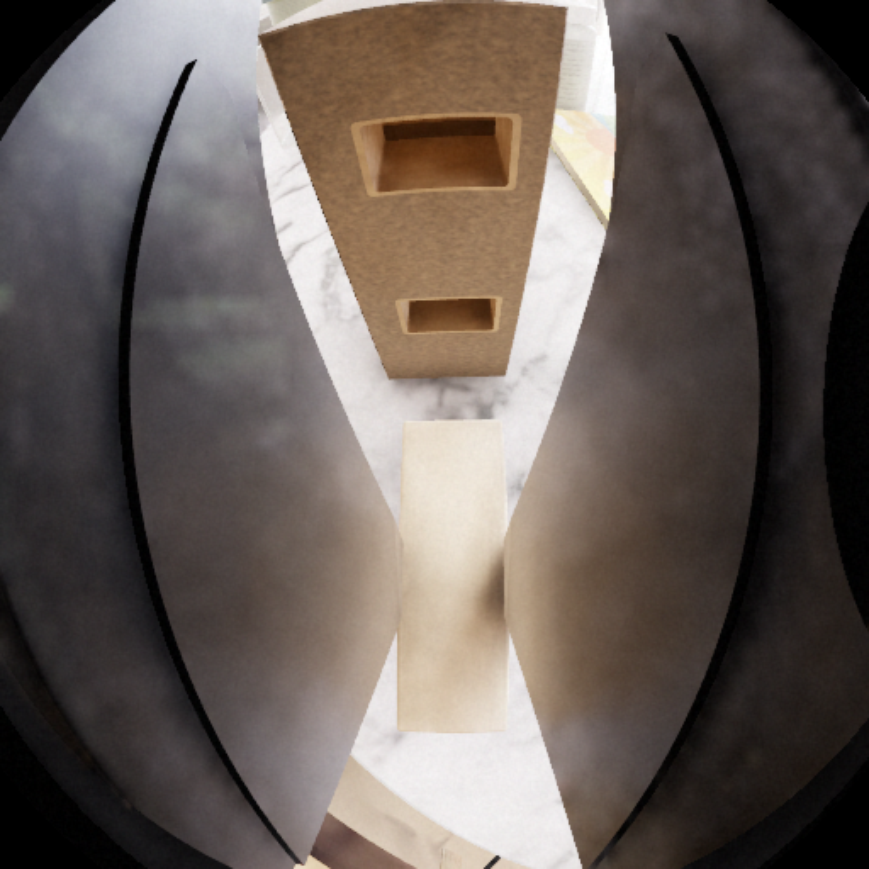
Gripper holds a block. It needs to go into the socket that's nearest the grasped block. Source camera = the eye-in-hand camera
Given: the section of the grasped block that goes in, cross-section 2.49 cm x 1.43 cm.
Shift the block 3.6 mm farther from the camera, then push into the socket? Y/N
No. That move goes the wrong way. Swing the block's rear end 3.6° farther from the camera, pivoting on its leading end. Move the block 3.6 mm closer to the camera. Then guide it straight in.
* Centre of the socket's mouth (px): (449, 316)
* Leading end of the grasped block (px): (452, 430)
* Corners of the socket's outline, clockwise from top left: (400, 301), (496, 298), (493, 330), (407, 332)
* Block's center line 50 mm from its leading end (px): (453, 626)
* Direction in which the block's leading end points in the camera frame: [0.01, -0.93, 0.37]
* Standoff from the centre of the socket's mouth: 34.1 mm
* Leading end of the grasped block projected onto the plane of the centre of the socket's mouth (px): (450, 323)
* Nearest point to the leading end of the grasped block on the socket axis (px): (451, 425)
